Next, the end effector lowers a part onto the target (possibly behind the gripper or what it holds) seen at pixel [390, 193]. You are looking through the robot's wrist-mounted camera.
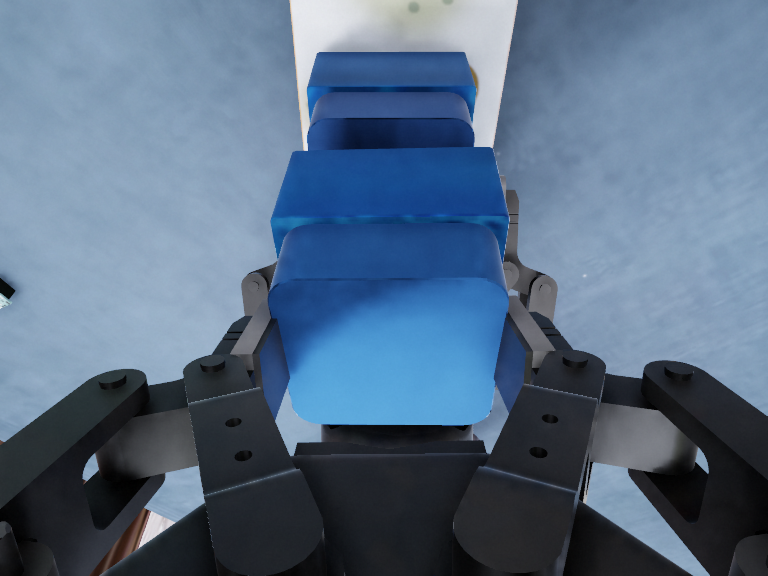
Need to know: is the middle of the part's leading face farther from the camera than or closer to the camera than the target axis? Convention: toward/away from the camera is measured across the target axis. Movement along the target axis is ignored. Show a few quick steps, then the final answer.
Leading end at (393, 231), target at (390, 193)
Gap along the axis ≈ 20.7 mm
Pushed straight on, it lands at (393, 200)
Its miss has a component of 7.0 px farther from the camera
Scale that way ≈ 2.28 px/mm
Offset = 7.0 / 2.28 = 3.1 mm
=> farther
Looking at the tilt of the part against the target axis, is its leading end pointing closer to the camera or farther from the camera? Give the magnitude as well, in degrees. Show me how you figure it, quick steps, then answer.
Leading end at (393, 231)
50 mm back along its center line: (390, 336)
If it were straight, that would be at (394, 335)
The difference has a component of 1.0 px farther from the camera
At about 2.45 px/mm, that's 1.0 / 2.45 = 0.4 mm
Its tail end leans asin(0.4 / 50) = 0° that way
=> 0 deg
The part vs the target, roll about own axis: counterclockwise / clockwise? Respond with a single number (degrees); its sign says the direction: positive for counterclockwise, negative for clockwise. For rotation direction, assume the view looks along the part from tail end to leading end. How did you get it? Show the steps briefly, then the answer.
Across its leading end, its midline runs from (303, 232) to (485, 231)
Matched to the target, that would run from (303, 230) to (485, 233)
So it's rolled about 1° counterclockwise
=> +1
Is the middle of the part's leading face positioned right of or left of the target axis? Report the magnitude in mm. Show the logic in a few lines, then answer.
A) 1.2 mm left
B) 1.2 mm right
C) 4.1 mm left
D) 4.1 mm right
Leading end at (393, 231), target at (390, 193)
Gap along the axis ≈ 20.7 mm
Pushed straight on, it lands at (393, 200)
Its miss has a component of 3.2 px right
Scale that way ≈ 2.65 px/mm
Offset = 3.2 / 2.65 = 1.2 mm
=> B
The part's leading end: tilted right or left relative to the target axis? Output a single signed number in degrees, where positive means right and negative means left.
+1
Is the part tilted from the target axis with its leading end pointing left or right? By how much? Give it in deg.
1 deg right
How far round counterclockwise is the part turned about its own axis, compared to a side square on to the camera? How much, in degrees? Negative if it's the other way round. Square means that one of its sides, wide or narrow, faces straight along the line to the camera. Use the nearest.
+3
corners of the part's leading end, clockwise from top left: (290, 149), (494, 146), (477, 298), (314, 299)
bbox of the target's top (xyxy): [303, 117, 478, 255]
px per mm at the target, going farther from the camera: 2.3
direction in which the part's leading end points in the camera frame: [0.03, -0.67, 0.74]
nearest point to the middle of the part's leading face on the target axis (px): (390, 224)
